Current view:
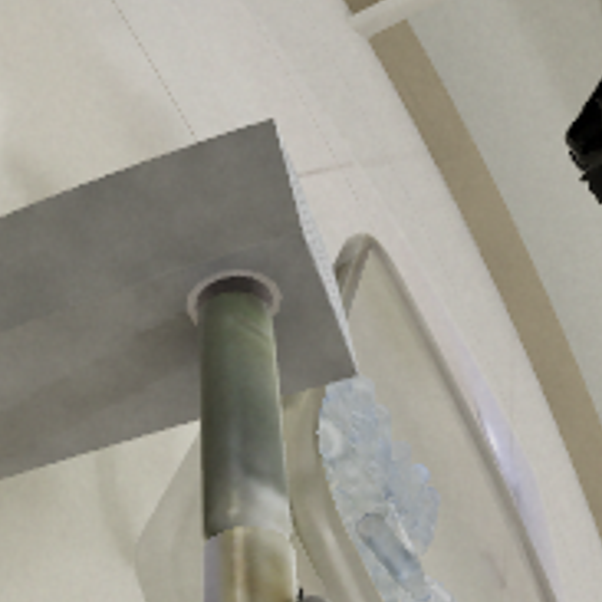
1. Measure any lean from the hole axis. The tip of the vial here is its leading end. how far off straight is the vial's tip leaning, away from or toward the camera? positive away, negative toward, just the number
+6°

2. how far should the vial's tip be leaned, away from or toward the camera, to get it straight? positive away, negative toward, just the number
-6°

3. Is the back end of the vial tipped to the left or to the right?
left

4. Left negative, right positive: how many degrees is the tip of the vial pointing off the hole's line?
4°

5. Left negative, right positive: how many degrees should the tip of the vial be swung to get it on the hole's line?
-4°

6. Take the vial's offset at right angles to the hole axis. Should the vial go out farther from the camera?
No

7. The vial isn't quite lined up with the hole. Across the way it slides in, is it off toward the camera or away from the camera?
away
